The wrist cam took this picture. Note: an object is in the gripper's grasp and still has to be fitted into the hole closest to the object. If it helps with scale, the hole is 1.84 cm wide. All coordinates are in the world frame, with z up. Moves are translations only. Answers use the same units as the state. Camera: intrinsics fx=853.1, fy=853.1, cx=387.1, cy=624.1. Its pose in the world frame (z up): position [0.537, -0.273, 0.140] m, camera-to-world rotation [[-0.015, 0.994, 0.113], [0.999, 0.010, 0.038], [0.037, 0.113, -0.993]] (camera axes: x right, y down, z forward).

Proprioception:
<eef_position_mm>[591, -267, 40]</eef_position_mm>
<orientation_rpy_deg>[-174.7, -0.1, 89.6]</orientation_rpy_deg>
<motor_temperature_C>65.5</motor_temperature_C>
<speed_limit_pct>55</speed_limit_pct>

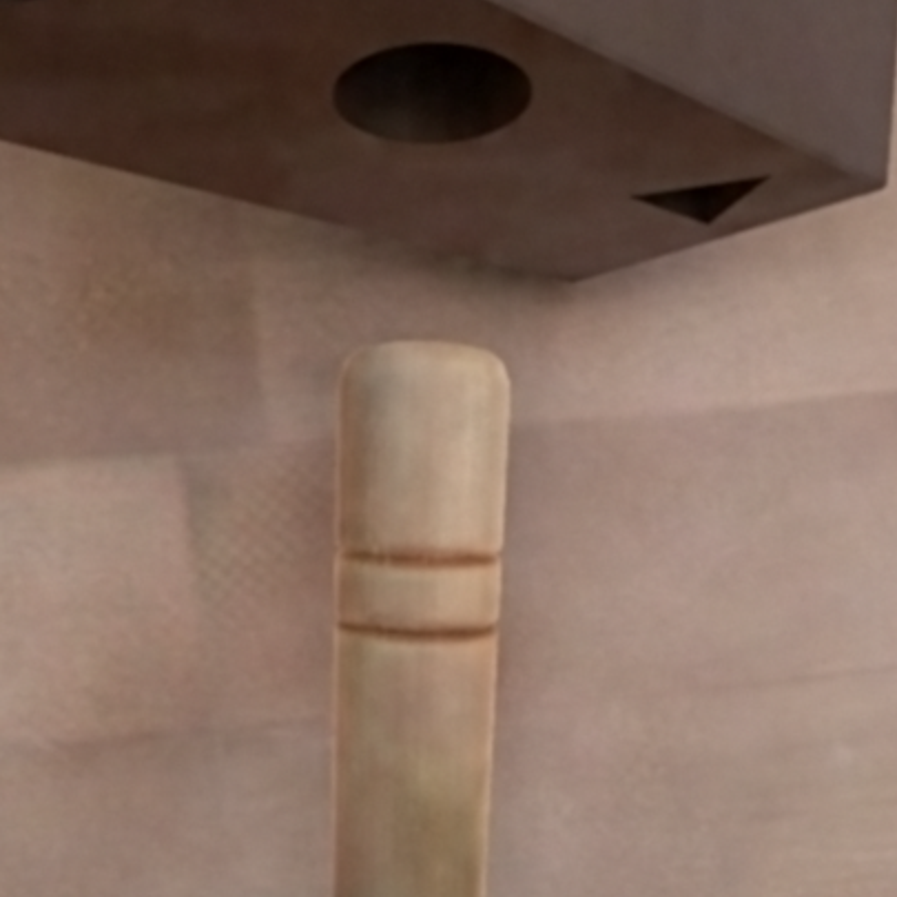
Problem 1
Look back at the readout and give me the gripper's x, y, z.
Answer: [591, -267, 40]

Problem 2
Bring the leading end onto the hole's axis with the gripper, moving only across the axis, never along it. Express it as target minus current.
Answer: [0, 0, 4]
